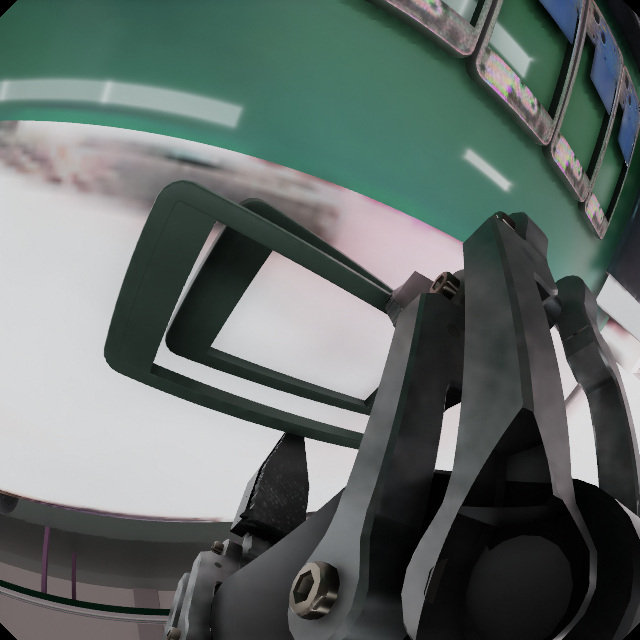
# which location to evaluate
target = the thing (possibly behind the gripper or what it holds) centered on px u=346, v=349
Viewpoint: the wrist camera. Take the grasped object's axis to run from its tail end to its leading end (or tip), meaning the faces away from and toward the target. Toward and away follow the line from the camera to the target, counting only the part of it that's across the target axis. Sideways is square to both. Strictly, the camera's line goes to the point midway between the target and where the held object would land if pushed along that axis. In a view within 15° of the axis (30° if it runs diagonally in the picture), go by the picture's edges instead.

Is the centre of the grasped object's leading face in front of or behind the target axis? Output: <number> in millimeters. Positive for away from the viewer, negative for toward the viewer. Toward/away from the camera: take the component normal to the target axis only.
-22.0

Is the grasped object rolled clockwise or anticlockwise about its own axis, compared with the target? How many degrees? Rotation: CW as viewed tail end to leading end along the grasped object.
anticlockwise, 3.5°

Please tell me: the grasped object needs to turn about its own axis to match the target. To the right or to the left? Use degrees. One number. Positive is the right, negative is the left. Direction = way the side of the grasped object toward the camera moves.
3.5

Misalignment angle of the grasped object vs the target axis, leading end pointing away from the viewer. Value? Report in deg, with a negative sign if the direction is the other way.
8.1

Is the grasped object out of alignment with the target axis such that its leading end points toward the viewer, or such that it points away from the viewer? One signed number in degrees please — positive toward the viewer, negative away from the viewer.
-8.1

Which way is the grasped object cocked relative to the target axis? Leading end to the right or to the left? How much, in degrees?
right, 1.5°

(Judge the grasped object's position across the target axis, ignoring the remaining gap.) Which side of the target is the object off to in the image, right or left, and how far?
Left, 12.4 mm

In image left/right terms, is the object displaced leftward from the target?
Yes
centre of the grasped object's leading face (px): (321, 360)
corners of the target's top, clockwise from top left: (249, 190), (464, 345), (390, 422), (158, 349)
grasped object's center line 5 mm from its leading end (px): (324, 366)
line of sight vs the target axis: 45.9°
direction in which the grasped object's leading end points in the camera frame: [-0.23, -0.45, 0.86]
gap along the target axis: 19.6 mm
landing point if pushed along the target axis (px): (308, 333)
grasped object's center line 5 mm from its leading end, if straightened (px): (325, 367)
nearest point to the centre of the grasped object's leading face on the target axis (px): (361, 375)
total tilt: 8.3°
